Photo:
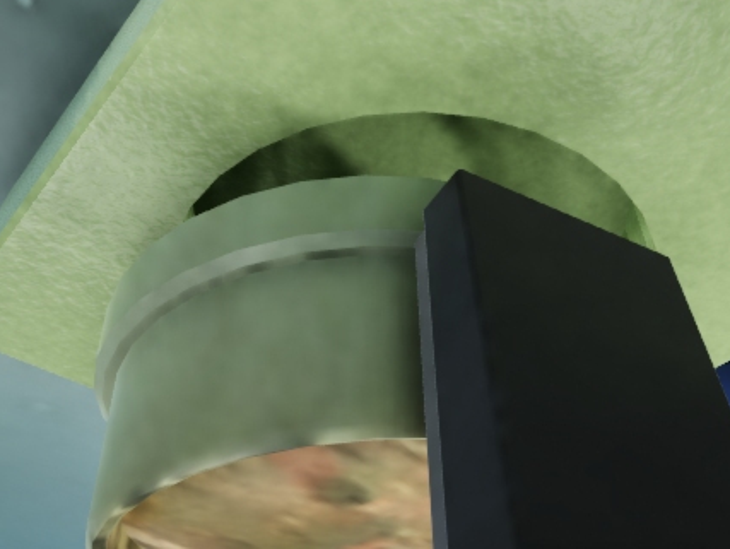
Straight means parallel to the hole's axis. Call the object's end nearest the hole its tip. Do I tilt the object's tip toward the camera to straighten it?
No.
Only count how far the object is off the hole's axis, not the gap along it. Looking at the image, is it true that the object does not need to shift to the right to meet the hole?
No
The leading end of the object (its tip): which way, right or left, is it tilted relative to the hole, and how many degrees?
Left, 4°
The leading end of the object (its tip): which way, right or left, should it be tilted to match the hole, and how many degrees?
Right, 4°
